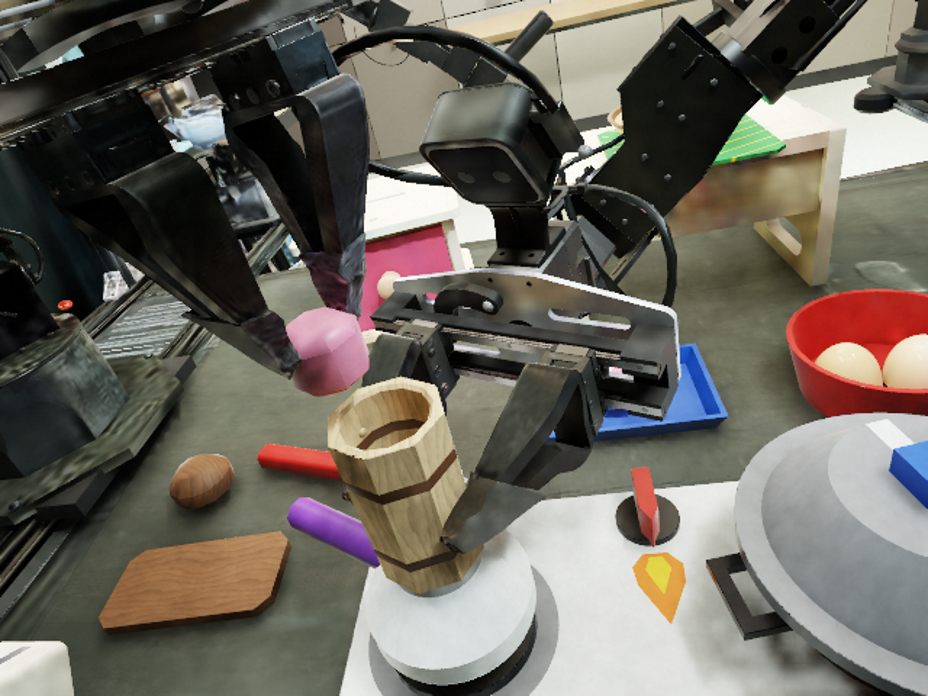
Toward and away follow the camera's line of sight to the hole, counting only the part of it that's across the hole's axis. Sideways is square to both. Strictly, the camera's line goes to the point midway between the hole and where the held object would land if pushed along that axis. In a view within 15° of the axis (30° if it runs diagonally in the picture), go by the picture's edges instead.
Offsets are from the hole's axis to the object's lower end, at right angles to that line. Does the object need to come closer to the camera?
Yes.

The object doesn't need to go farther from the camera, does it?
No, it doesn't.

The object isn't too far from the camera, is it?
Yes, it is.

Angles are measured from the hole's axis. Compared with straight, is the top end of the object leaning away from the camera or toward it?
Toward

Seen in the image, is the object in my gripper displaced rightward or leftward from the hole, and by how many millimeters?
Leftward, 11 mm

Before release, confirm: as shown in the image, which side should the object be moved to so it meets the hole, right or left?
Right

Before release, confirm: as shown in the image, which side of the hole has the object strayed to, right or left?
Left
